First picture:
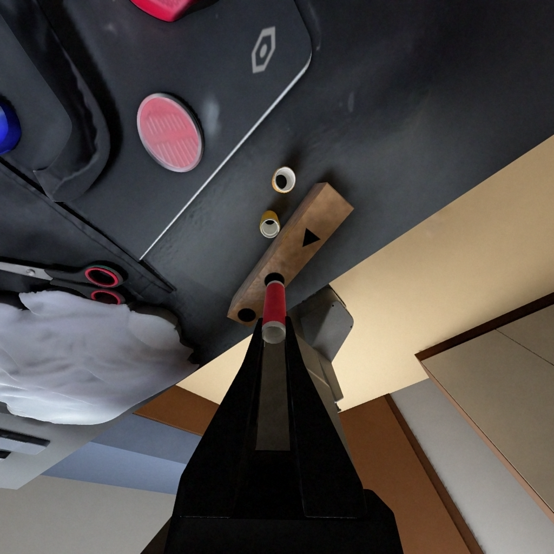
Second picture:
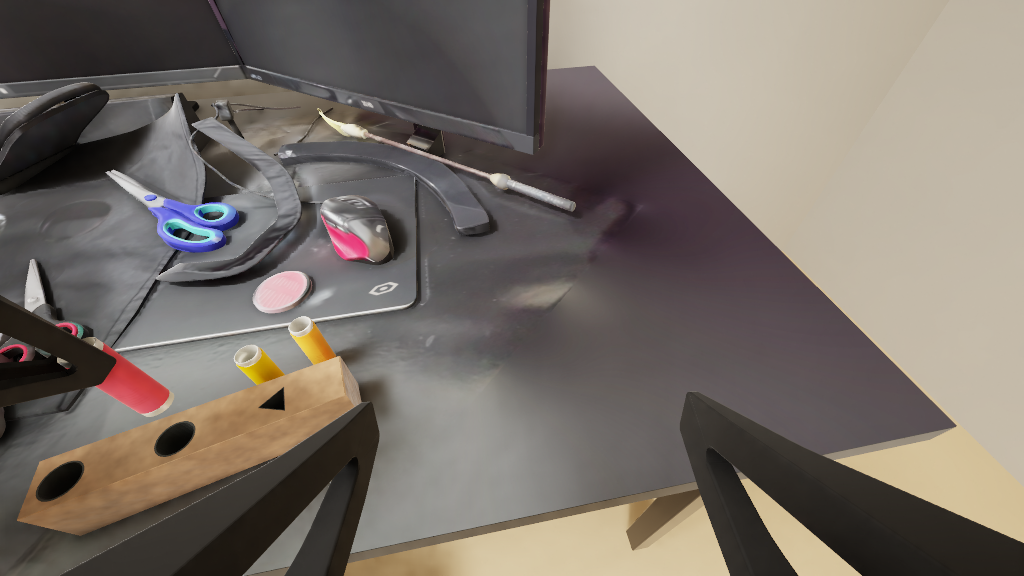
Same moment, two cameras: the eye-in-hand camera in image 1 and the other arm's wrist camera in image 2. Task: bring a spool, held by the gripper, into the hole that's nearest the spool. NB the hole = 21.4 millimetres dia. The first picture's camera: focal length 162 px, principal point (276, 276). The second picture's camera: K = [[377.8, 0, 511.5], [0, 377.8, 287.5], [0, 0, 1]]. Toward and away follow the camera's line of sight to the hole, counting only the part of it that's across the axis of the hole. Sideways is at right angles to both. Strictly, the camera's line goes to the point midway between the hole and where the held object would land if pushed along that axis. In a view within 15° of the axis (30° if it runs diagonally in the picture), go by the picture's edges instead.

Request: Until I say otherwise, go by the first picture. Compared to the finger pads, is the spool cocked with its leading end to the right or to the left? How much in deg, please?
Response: 0°

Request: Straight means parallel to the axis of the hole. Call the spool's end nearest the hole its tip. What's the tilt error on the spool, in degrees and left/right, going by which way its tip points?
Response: 3° right

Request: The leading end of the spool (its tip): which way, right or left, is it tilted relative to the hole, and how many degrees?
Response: Right, 3°

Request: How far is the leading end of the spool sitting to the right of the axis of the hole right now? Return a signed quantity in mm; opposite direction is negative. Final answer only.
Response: 1

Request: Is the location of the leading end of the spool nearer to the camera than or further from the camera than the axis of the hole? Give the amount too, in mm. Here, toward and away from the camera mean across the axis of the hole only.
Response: 10 mm nearer
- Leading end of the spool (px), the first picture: (275, 287)
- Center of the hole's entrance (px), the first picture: (274, 281)
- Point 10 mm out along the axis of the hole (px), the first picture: (274, 285)
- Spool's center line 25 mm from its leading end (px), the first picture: (274, 304)
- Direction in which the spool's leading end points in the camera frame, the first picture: [0.01, -0.48, 0.88]
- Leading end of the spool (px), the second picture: (159, 404)
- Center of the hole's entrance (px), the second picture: (175, 438)
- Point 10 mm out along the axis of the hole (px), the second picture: (164, 432)
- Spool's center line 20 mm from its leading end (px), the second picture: (133, 387)
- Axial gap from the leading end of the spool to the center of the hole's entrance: 30 mm
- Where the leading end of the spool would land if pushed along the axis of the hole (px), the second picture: (190, 424)
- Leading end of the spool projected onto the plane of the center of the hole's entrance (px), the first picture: (274, 273)

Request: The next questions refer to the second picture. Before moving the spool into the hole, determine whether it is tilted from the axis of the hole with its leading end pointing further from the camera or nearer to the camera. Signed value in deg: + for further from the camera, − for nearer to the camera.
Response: -3
